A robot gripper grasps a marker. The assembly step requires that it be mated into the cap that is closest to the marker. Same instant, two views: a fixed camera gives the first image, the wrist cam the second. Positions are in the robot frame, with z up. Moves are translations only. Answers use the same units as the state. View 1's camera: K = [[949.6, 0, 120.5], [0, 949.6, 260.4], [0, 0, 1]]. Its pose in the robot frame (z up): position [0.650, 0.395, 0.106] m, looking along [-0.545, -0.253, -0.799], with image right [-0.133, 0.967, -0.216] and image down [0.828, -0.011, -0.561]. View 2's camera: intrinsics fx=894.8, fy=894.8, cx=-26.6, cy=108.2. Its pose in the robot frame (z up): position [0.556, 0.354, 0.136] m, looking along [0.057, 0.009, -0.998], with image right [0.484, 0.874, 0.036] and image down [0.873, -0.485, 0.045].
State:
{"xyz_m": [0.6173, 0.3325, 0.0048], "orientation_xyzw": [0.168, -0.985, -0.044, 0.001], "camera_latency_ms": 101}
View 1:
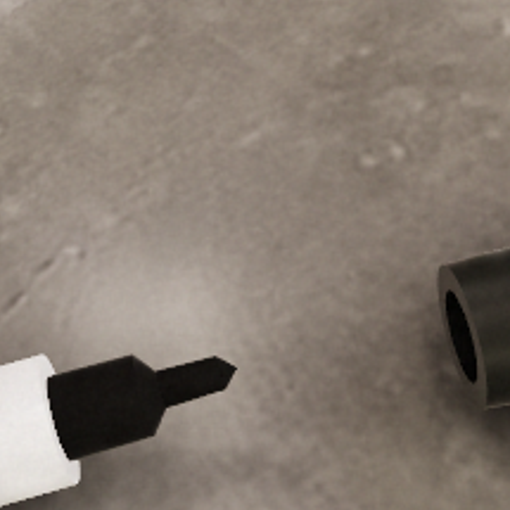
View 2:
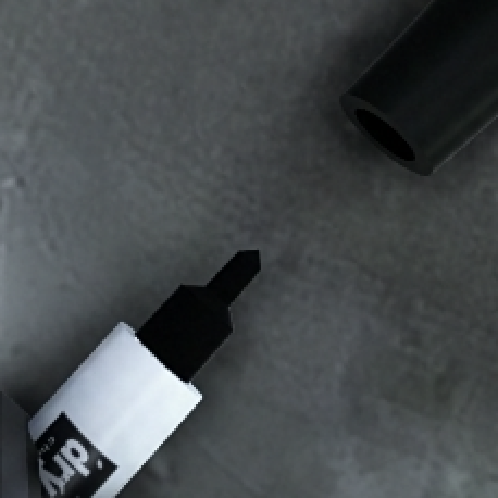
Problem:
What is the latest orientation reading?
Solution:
[0.168, -0.985, -0.044, 0.001]
